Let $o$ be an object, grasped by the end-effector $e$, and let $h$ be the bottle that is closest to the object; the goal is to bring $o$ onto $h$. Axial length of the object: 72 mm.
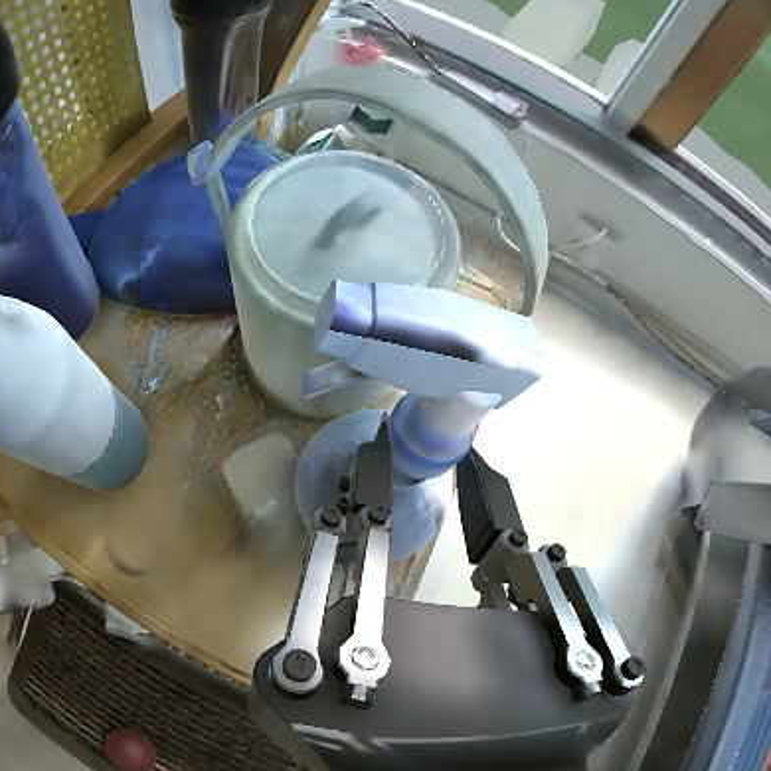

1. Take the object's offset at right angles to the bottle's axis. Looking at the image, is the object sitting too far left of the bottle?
No
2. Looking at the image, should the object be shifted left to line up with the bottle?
Yes
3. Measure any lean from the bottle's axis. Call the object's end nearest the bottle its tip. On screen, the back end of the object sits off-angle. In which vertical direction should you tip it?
Down
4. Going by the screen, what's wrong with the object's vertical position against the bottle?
It's high
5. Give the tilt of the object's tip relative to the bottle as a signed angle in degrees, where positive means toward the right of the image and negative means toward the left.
-6°
